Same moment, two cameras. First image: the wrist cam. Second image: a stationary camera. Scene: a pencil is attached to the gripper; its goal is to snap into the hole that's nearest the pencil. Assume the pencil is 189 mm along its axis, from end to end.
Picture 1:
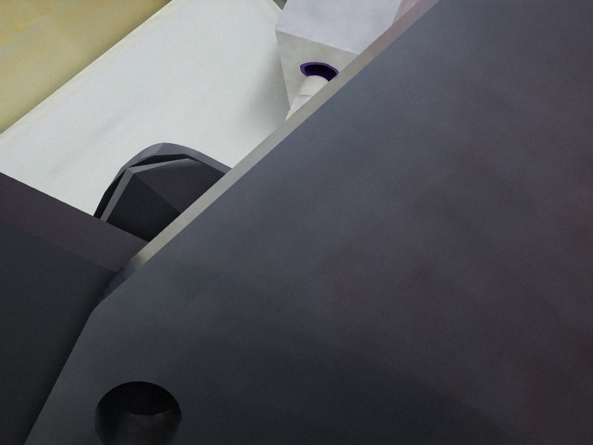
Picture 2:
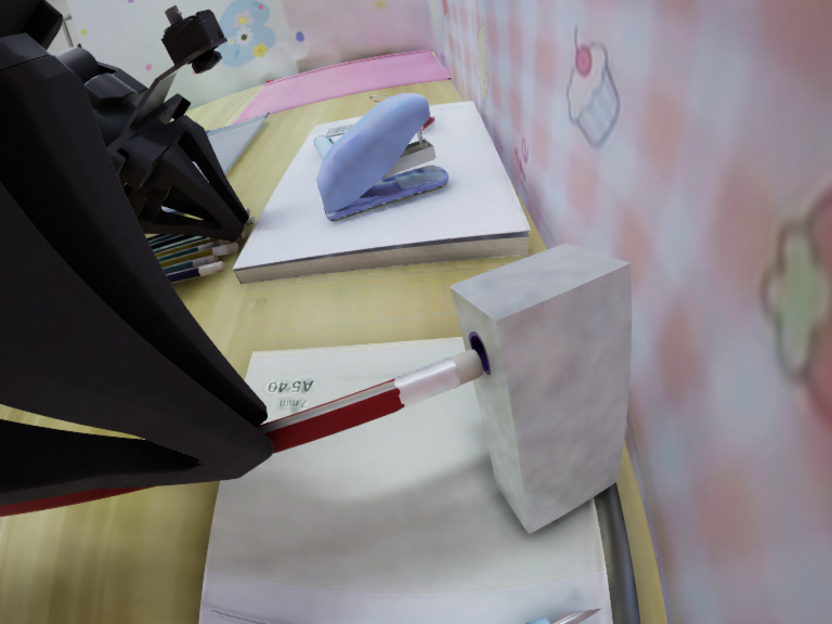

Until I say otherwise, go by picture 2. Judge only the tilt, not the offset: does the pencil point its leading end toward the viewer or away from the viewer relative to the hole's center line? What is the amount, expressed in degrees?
away, 1°
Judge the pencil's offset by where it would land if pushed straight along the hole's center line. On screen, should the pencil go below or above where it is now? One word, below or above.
above
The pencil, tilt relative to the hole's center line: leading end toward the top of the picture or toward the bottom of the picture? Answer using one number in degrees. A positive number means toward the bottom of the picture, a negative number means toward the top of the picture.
1
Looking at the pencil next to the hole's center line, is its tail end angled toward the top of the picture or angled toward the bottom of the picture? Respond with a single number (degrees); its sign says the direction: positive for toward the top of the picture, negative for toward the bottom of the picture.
1
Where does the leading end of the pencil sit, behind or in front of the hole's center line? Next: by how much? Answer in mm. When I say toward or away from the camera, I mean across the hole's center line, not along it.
behind, 2.0 mm
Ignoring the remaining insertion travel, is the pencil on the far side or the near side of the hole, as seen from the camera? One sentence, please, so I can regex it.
It is on the far side.
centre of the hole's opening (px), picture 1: x=322, y=75
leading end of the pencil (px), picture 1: x=319, y=82
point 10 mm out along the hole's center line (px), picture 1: x=306, y=112
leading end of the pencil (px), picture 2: x=477, y=361
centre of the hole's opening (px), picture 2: x=479, y=352
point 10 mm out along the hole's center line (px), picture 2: x=437, y=369
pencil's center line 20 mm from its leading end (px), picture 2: x=393, y=393
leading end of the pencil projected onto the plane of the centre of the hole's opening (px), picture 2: x=480, y=360
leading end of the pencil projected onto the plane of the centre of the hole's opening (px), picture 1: x=320, y=80
